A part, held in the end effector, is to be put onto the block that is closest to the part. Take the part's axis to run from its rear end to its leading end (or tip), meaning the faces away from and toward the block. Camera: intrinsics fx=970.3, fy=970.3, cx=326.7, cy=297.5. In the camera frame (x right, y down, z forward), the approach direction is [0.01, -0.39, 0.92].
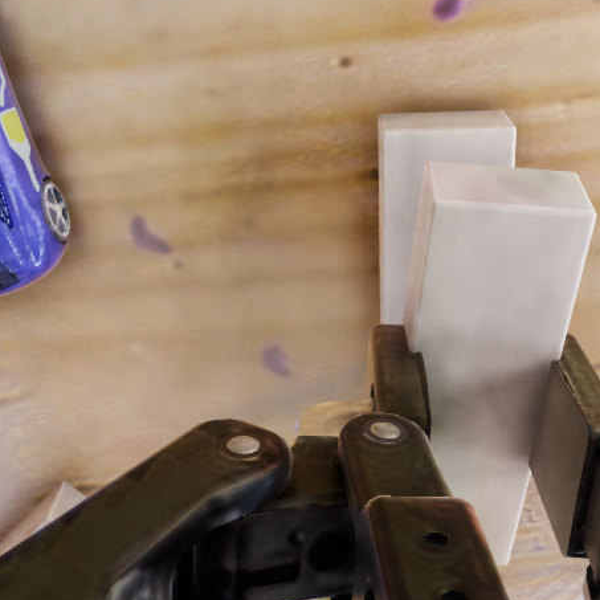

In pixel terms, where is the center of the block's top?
(445, 318)
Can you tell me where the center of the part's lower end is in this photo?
(465, 355)
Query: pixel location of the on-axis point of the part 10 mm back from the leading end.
(471, 390)
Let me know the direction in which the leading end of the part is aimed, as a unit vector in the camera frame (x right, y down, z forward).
[0.01, -0.54, 0.84]
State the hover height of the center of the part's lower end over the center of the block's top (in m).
0.0169 m
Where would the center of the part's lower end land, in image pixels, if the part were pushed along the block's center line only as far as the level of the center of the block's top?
(454, 317)
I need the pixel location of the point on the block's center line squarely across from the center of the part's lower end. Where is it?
(455, 356)
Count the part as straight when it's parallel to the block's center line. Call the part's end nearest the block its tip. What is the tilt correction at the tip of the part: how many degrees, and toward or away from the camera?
9.2° away from the camera
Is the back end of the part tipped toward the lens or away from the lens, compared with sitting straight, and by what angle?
Away from the lens, 9.2°
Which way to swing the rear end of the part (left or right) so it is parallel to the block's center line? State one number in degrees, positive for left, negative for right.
-2.9
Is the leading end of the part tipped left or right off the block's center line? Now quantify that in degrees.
right, 2.9°
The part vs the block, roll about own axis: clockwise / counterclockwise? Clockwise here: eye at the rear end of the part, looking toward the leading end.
clockwise
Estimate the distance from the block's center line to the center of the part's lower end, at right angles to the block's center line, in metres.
0.0017 m
